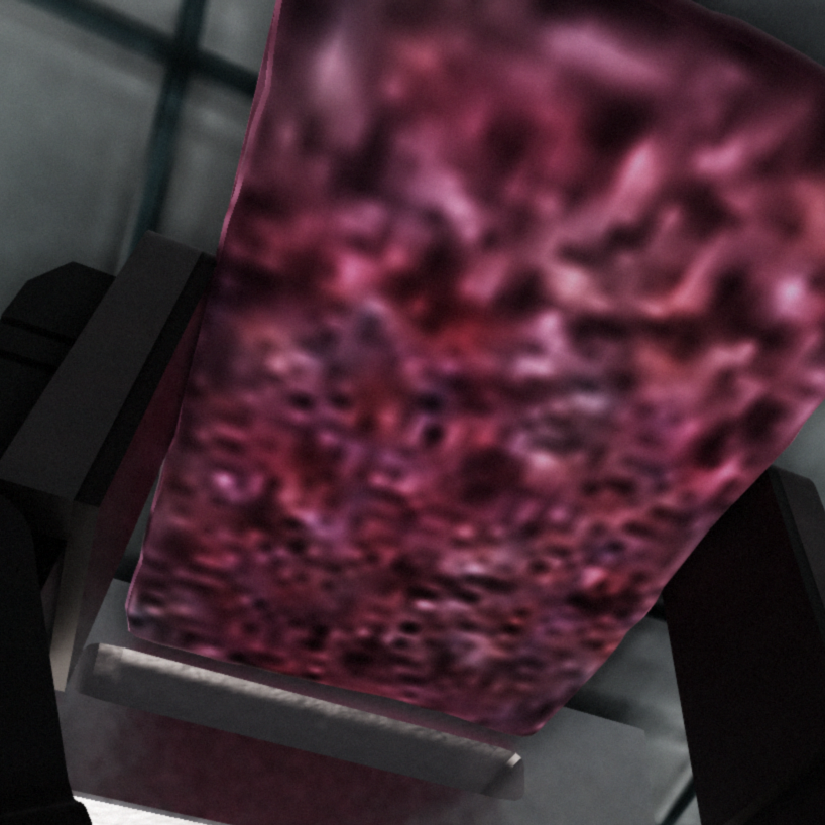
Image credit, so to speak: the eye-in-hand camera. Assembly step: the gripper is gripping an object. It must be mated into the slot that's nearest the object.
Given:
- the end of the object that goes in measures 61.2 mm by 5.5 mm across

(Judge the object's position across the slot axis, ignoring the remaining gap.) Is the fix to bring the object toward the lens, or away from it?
Toward the lens, 6.6 mm.
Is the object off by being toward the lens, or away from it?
Away from the lens, 6.6 mm.
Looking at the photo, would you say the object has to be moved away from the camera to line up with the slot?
No
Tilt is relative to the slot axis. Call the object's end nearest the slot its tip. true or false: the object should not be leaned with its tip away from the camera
false
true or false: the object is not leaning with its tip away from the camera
true
